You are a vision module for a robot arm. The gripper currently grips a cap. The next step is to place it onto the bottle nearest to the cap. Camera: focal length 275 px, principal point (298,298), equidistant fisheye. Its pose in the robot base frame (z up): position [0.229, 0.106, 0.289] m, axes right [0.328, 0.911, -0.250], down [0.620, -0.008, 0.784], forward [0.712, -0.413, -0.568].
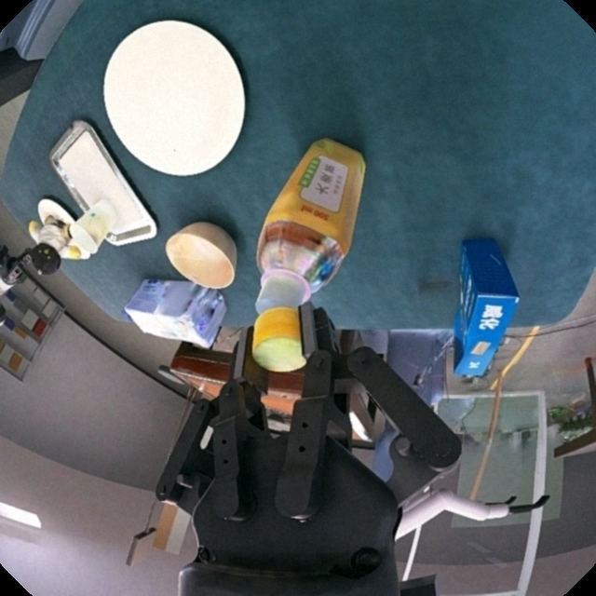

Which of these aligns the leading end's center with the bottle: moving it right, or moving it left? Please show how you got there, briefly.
Leading end at (282,327), bottle at (276,312)
Gap along the axis ≈ 10.3 mm
Pushed straight on, it lands at (287,313)
Its miss has a component of 10.7 px right
Scale that way ≈ 1.66 px/mm
Offset = 10.7 / 1.66 = 6.4 mm
Answer: Left

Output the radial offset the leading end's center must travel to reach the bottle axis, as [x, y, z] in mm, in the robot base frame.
[-0.2, -7.6, 0.0]

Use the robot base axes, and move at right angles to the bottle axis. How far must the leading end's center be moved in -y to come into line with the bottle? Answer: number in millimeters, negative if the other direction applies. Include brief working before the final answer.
Move right ≈ -6.5 mm, along [0.54, 0.84, 0.00]
Move away from the camera ≈ 4.0 mm, along [0.84, -0.54, 0.00]
y: -6.5 × 0.84 + 4.0 × -0.54 = -7.6 mm
Answer: 7.6

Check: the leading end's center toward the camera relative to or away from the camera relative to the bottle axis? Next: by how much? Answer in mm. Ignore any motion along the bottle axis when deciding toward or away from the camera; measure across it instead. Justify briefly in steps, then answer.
Leading end at (282,327), bottle at (276,312)
Gap along the axis ≈ 10.3 mm
Pushed straight on, it lands at (287,313)
Its miss has a component of 3.4 px toward the camera
Scale that way ≈ 0.84 px/mm
Offset = 3.4 / 0.84 = 4.0 mm
Answer: Toward, 4.0 mm

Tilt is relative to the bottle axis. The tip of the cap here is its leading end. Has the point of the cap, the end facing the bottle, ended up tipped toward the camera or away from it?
Away from it

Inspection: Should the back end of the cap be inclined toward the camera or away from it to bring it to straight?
The back end should be inclined 18° away from the camera.

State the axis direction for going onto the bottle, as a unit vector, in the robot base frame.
[0.00, 0.00, -1.00]
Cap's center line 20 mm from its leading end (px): (282,354)
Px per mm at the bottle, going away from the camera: 0.8
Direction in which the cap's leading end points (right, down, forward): [-0.04, -0.64, 0.76]
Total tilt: 22°
